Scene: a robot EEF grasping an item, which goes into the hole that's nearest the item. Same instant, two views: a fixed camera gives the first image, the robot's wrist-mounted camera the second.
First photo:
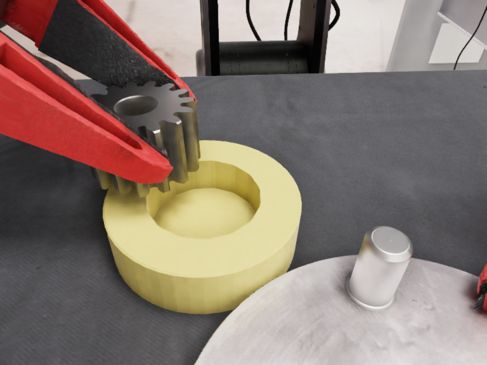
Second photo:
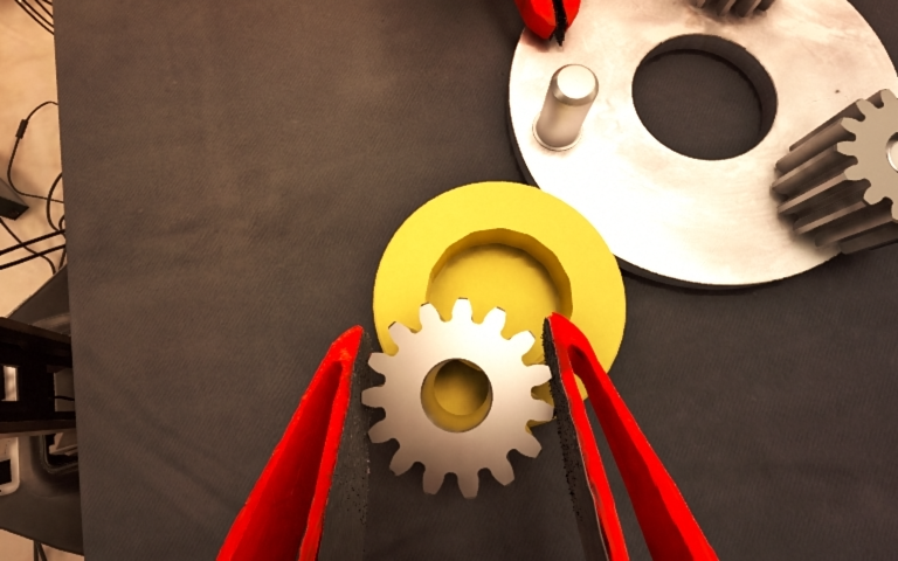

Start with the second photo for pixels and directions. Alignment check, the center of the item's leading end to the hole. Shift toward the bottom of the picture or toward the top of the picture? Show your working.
Leading end at (461, 386), hole at (498, 298)
Gap along the axis ≈ 3.3 mm
Pushed straight in, it lands at (461, 386)
Its miss has a component of 88.0 px toward the bottom of the picture
Scale that way ≈ 3.52 px/mm
Offset = 88.0 / 3.52 = 25.0 mm
Final answer: up
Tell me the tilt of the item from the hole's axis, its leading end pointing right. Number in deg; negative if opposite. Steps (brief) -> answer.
Leading end at (461, 386)
20 mm back along its center line: (457, 392)
If it were straight, that would be at (461, 388)
The difference has a component of 3.8 px left
At about 4.38 px/mm, that's 3.8 / 4.38 = 0.9 mm
Its rear end leans asin(0.9 / 20) = 3° that way, so its leading end points right
Final answer: 3
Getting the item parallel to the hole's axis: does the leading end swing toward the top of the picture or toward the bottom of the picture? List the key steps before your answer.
Leading end at (461, 386)
20 mm back along its center line: (457, 392)
If it were straight, that would be at (461, 388)
The difference has a component of 4.1 px toward the bottom of the picture
At about 4.52 px/mm, that's 4.1 / 4.52 = 0.9 mm
Its rear end leans asin(0.9 / 20) = 3° that way, so its leading end points toward the top of the picture
Final answer: down
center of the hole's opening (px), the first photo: (203, 195)
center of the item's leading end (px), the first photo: (147, 163)
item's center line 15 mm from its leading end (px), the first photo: (141, 131)
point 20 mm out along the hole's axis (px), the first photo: (201, 152)
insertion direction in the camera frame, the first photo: [-0.03, 0.76, 0.66]
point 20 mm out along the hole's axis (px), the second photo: (505, 283)
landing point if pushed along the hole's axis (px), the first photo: (148, 170)
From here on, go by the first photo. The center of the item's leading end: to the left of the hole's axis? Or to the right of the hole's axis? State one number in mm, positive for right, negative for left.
-20.0
